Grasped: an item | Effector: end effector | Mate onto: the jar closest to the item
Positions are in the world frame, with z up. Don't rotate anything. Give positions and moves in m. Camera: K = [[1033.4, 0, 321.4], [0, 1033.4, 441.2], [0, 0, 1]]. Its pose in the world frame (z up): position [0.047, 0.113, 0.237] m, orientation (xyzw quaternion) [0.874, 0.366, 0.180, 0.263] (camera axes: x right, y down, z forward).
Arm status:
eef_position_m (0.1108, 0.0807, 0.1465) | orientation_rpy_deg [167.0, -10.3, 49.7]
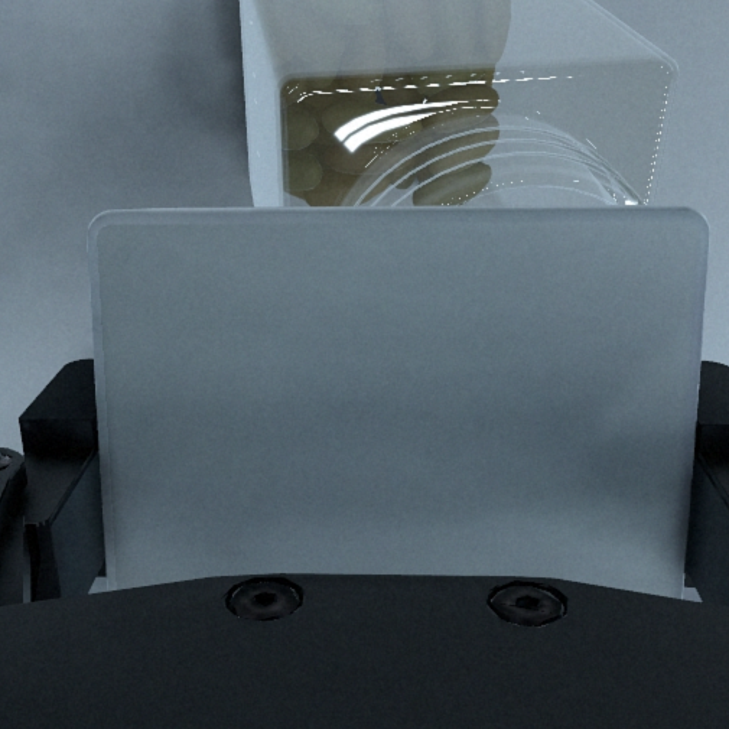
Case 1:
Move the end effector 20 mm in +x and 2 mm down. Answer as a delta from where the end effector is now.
(0.0200, 0.0000, -0.0020)

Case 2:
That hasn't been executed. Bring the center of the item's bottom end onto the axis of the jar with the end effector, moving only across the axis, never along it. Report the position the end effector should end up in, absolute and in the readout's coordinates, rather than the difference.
(0.1205, 0.0975, 0.1465)

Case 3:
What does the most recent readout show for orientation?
[167.0, -10.3, 49.7]
